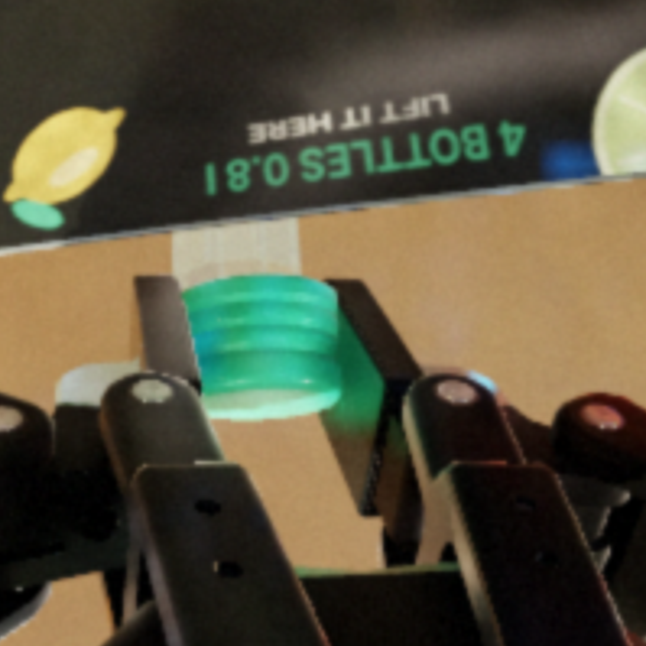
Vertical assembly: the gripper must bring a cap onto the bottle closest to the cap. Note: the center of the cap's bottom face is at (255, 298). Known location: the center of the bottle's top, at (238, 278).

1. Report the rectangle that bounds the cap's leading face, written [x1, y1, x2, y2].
[172, 271, 338, 321]
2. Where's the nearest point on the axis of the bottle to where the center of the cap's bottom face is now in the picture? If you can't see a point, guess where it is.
(239, 293)
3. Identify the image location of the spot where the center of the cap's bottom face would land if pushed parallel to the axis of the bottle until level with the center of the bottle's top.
(254, 283)
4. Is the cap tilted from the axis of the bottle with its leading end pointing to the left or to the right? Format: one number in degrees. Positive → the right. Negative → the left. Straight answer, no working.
0
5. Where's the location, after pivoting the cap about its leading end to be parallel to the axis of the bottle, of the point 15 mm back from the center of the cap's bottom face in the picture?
(258, 393)
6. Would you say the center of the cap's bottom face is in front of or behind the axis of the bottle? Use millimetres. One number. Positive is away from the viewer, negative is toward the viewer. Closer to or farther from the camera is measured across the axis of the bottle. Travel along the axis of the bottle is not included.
3.0
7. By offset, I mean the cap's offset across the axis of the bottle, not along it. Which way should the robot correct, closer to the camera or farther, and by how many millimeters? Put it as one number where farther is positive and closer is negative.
-3.0 mm
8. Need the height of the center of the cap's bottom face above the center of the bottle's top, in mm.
2.4 mm
